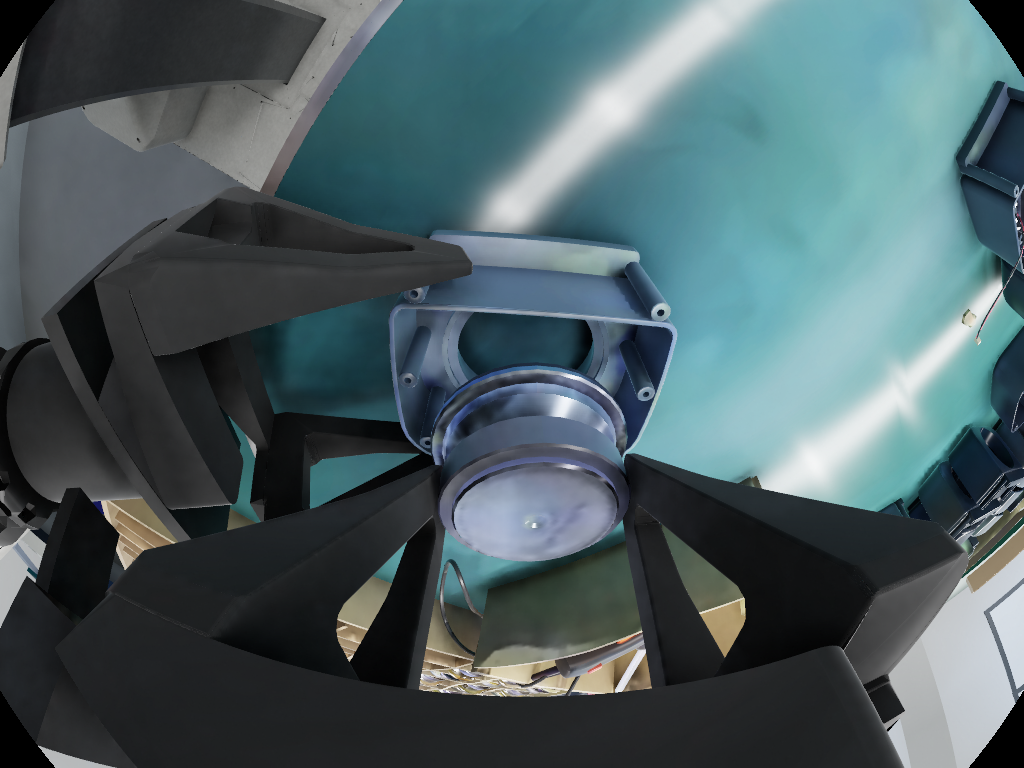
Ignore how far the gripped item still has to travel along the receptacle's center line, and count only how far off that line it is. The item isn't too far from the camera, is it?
Yes, it is.

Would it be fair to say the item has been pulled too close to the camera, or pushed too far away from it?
pushed

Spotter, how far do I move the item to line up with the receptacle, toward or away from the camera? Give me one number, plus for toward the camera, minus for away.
+3 mm

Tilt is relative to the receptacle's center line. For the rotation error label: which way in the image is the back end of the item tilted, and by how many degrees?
Right, 2°

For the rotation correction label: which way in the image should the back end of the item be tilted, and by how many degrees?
Left, 2°

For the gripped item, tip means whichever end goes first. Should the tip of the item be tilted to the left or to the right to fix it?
The tip should be tilted to the right.

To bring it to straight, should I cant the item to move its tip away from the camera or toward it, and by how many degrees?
Tip toward the camera, 2°
